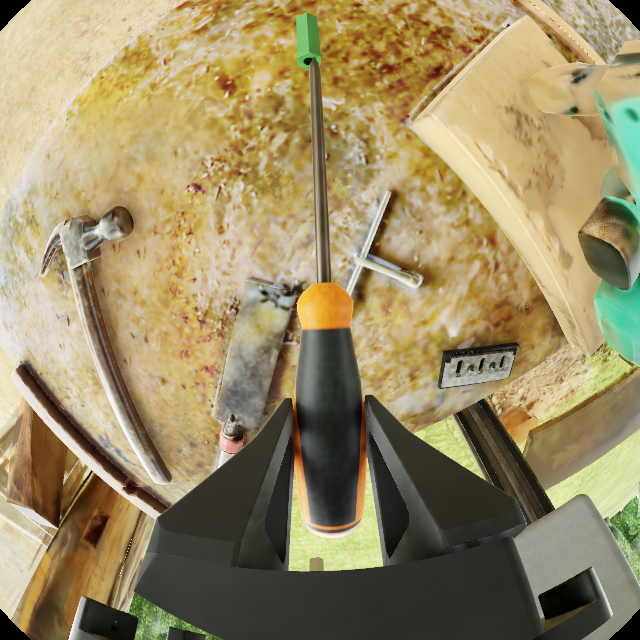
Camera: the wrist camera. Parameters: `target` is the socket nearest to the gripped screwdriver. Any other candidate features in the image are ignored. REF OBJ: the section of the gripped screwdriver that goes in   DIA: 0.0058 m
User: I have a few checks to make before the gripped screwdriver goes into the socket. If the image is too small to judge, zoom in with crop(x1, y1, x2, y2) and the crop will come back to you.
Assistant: crop(260, 20, 360, 120)
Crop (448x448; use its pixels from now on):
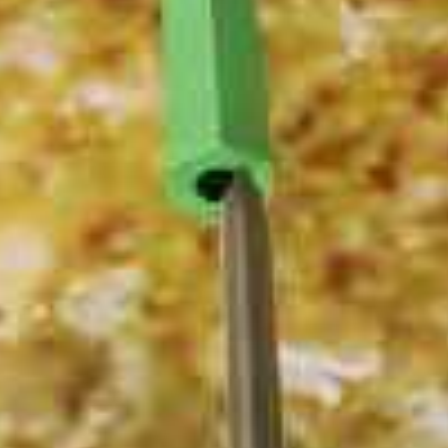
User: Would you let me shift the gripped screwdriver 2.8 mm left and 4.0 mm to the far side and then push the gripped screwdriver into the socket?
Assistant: Yes. It's already straight, so go ahead.
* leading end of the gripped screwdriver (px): (242, 168)
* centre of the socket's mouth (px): (220, 185)
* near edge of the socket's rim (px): (218, 167)
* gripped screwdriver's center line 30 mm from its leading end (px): (250, 329)
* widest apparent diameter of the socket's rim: 52 px
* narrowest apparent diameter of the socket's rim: 35 px
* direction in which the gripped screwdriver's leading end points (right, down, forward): [-0.04, -1.00, -0.01]
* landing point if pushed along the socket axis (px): (242, 162)
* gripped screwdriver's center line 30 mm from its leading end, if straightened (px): (255, 331)
